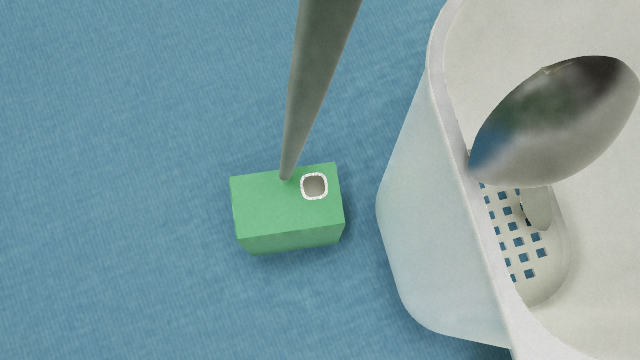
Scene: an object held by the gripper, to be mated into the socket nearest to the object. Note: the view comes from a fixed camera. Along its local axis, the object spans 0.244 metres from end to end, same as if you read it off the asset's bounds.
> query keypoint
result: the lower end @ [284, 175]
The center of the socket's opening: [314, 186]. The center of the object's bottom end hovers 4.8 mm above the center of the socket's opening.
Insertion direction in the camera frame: [-0.02, 0.21, 0.98]
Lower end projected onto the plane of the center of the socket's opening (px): [285, 179]
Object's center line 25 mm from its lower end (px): [289, 158]
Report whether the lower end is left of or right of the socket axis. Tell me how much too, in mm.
8.3 mm left
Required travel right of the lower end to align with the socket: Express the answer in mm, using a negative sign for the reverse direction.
8.3
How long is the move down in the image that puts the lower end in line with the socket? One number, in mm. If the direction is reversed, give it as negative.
2.0
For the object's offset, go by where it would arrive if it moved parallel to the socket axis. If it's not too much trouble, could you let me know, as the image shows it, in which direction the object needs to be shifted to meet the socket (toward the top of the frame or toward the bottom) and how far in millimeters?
Toward the bottom of the frame, 2.0 mm
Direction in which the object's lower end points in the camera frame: [-0.10, 0.16, 0.98]
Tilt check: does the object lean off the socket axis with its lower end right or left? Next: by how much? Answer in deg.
5° left
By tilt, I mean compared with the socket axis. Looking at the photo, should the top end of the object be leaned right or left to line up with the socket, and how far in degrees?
Left, 5°
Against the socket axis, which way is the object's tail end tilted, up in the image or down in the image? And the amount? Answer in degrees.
3° down
